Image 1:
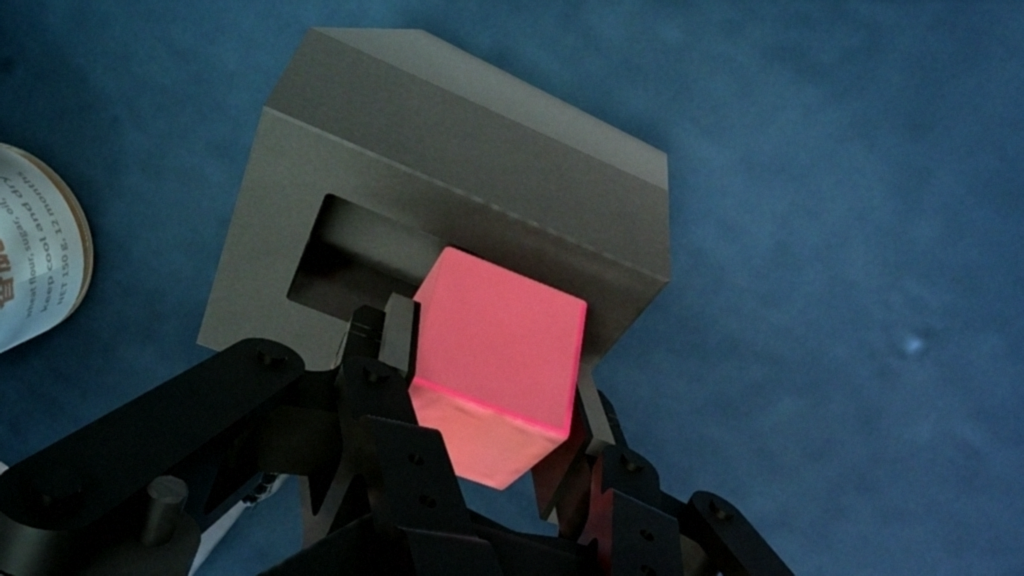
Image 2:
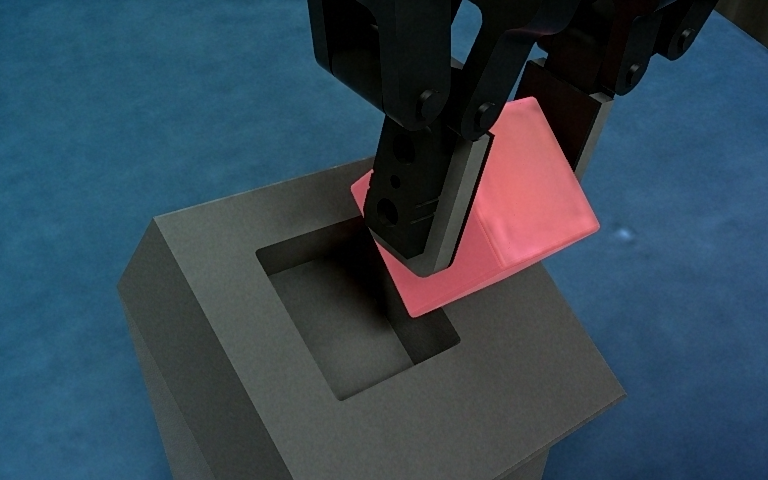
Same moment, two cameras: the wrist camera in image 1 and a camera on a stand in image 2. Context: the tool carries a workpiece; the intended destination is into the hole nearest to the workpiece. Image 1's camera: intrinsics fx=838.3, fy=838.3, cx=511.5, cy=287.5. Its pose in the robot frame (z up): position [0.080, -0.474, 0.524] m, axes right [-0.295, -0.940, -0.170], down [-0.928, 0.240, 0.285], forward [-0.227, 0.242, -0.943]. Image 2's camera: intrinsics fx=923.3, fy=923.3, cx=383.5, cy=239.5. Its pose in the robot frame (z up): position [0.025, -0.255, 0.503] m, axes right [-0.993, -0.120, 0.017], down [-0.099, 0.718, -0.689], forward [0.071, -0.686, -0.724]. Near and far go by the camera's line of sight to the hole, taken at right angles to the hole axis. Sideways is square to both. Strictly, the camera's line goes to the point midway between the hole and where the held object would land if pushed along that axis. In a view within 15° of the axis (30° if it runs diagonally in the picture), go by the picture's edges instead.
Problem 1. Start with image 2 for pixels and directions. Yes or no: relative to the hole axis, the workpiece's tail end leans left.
no
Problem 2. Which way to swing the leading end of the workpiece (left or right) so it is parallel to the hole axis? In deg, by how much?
right, 9 degrees
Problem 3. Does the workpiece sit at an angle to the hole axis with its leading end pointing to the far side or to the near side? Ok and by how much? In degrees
far side, 2 degrees
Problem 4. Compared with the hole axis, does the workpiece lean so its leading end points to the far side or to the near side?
far side
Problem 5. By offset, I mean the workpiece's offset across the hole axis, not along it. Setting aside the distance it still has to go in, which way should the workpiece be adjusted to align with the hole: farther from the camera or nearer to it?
Nearer
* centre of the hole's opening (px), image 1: (382, 279)
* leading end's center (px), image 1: (489, 309)
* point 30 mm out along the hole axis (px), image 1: (352, 373)
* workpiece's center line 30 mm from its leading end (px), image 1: (465, 418)
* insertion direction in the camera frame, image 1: [0.11, -0.70, 0.70]
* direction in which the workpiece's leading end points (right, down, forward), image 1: [0.16, -0.79, 0.59]
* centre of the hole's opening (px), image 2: (361, 298)
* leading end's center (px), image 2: (429, 234)
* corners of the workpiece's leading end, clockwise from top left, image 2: (347, 187), (447, 157), (506, 278), (409, 320)
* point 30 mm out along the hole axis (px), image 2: (423, 236)
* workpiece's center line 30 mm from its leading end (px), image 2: (504, 186)
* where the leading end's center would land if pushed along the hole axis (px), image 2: (422, 241)
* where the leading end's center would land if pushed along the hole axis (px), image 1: (491, 299)
